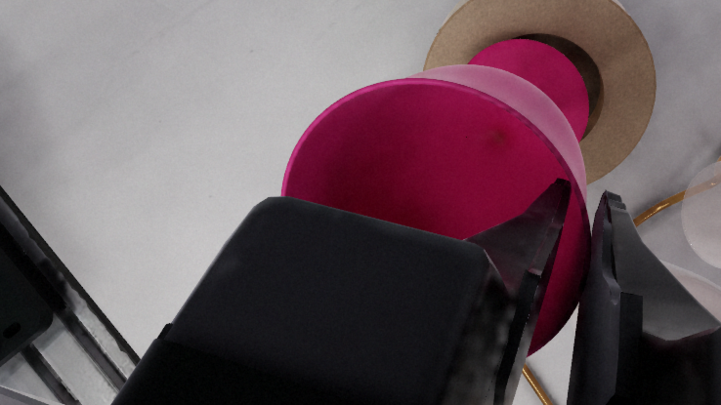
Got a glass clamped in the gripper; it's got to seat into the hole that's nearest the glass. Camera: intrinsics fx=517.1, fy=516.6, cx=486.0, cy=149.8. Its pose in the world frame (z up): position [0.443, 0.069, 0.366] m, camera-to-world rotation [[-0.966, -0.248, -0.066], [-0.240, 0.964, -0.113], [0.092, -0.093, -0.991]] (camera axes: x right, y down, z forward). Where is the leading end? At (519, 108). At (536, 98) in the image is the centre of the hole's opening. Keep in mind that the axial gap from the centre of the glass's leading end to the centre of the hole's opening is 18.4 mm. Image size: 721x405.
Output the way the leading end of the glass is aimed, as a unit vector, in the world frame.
[-0.19, -0.42, -0.88]

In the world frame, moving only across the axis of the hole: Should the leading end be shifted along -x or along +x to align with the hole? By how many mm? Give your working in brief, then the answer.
Move right ≈ 9.9 mm, along [-0.95, -0.25, 0.18]
Move farther from the camera ≈ 2.4 mm, along [-0.31, 0.78, -0.54]
x: 9.9 × -0.95 + 2.4 × -0.31 = -10.1 mm
Answer: -x, 10.1 mm

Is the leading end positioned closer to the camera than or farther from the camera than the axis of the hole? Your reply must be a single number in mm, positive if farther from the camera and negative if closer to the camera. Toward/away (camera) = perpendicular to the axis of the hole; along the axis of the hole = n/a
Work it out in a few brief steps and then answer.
Leading end at (519, 108), hole at (536, 98)
Gap along the axis ≈ 18.4 mm
Pushed straight in, it lands at (519, 95)
Its miss has a component of 3.8 px closer to the camera
Scale that way ≈ 1.57 px/mm
Offset = 3.8 / 1.57 = 2.4 mm
Answer: -2.4

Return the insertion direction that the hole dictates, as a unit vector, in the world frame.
[0.00, -0.57, -0.82]

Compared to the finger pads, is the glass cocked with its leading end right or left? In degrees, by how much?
Left, 2°

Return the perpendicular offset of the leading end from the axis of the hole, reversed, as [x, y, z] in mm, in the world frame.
[-10.1, -0.6, 0.4]

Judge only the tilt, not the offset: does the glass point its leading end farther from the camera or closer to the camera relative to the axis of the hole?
Farther

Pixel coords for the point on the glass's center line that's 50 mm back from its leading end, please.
(503, 129)

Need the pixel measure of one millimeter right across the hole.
1.7

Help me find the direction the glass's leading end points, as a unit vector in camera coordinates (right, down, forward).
[0.21, -0.28, 0.94]

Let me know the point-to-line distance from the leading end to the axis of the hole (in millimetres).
10.2 mm
